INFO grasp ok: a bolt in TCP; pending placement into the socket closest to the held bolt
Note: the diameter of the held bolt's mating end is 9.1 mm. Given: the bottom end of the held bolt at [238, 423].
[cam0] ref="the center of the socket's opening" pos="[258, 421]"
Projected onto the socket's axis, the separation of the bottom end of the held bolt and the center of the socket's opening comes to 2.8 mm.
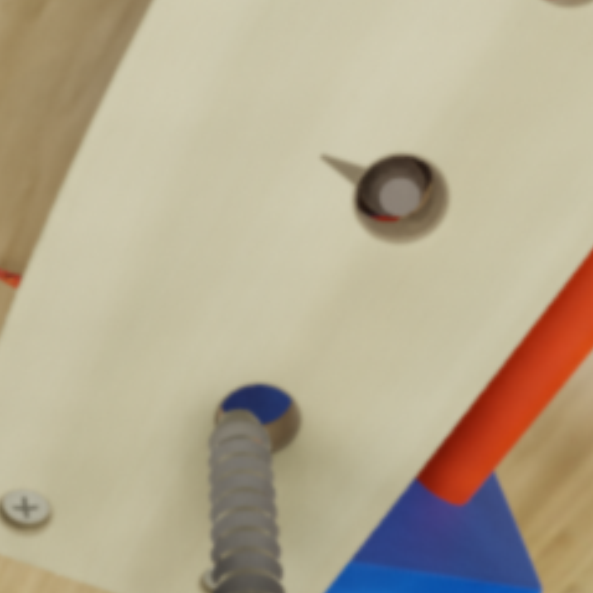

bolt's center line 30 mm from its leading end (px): [247, 582]
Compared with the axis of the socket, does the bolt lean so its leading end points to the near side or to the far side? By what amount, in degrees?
near side, 10°
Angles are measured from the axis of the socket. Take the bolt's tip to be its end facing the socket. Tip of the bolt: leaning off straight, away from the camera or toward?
Toward
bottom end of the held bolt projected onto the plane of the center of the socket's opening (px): [237, 413]
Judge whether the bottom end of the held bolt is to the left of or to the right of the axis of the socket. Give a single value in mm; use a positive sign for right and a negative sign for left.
-3.0
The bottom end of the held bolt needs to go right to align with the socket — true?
yes
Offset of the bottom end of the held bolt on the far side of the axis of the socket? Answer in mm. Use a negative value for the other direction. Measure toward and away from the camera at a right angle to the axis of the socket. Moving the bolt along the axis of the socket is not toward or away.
-1.6
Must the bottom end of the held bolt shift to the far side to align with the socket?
yes
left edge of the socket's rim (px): [217, 424]
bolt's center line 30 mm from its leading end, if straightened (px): [245, 555]
